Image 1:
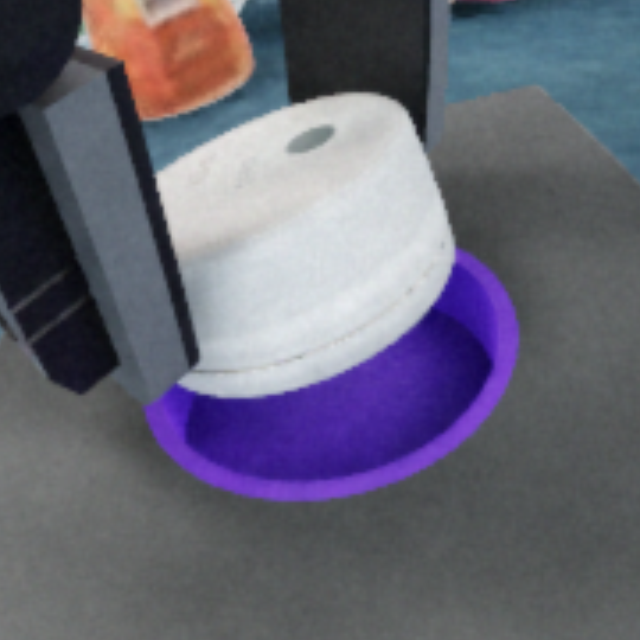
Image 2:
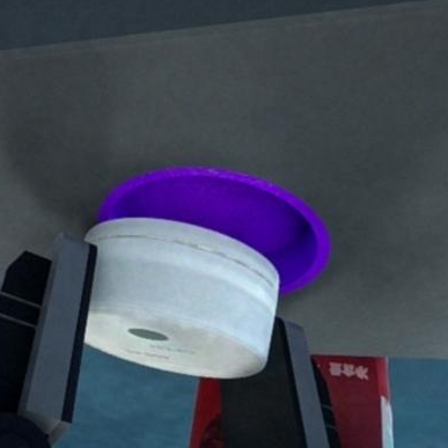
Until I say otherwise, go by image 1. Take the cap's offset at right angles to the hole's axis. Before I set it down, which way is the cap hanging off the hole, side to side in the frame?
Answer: Left

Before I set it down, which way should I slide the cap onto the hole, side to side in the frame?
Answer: Right

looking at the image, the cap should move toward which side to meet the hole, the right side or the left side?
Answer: the right side

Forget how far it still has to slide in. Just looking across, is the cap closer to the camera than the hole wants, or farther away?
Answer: farther away

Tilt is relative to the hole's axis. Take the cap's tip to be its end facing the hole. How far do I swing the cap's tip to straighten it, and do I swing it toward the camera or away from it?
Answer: 7°, away from the camera

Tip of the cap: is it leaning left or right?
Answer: Right.
